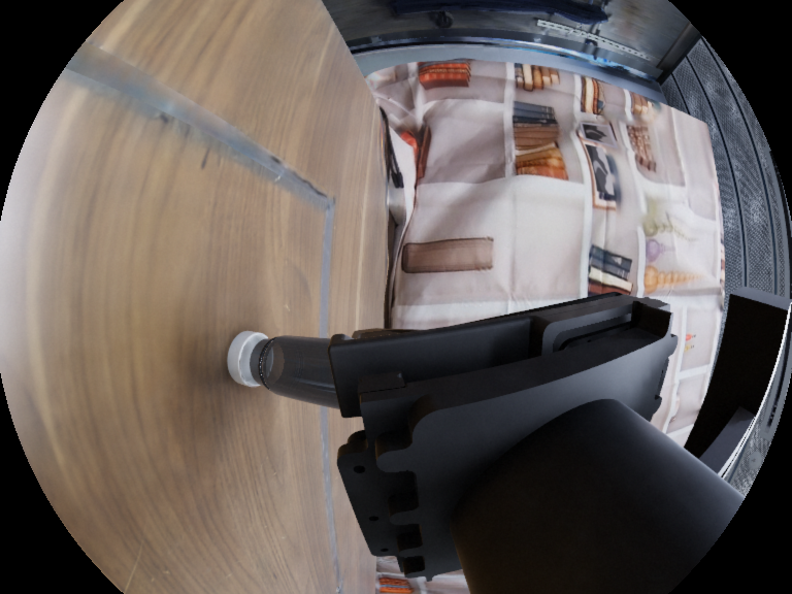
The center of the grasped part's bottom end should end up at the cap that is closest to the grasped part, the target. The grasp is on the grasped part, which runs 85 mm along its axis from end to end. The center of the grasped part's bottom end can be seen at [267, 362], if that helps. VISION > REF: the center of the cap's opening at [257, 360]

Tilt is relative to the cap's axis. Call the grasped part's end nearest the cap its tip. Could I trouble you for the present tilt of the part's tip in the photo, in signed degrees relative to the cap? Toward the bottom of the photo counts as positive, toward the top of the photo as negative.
+2°
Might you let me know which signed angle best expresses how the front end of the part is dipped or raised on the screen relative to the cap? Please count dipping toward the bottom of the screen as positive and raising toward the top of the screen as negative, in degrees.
+2°
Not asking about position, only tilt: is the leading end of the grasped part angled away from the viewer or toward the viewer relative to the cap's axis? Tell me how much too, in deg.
away, 9°
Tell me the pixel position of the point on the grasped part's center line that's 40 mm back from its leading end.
[317, 371]
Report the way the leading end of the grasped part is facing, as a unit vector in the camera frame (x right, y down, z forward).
[-0.93, 0.02, 0.36]
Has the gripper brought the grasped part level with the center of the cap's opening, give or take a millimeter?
no
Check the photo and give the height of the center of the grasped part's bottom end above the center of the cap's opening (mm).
8.5 mm
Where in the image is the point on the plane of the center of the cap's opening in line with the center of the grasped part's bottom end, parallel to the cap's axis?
[257, 360]
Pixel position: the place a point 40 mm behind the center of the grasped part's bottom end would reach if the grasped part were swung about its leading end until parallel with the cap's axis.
[323, 374]
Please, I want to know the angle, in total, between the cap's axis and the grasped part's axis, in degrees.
10°
